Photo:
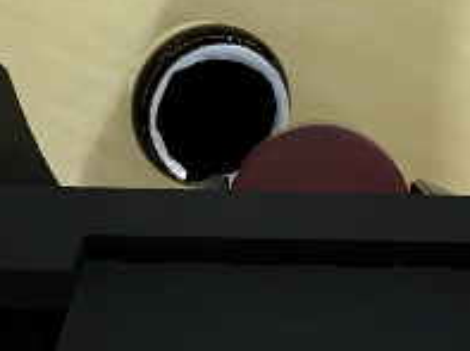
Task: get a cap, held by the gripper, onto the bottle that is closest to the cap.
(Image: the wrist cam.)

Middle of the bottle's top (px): (221, 114)
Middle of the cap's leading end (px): (319, 216)
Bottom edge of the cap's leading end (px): (318, 320)
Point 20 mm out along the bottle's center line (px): (230, 126)
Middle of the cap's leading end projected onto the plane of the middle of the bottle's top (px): (289, 183)

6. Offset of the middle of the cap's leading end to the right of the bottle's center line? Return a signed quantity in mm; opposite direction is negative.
18.4

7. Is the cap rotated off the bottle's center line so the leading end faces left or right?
Right

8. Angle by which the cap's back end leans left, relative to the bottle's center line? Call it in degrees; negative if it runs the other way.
13.4

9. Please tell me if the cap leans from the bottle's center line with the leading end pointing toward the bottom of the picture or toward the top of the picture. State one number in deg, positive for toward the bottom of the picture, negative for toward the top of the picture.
4.7

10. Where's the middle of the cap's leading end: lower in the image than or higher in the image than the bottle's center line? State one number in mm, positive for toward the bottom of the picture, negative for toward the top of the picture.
18.0

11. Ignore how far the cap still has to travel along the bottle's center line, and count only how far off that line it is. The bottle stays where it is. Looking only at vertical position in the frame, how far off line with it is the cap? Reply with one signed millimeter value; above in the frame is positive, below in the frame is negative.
-18.0 mm
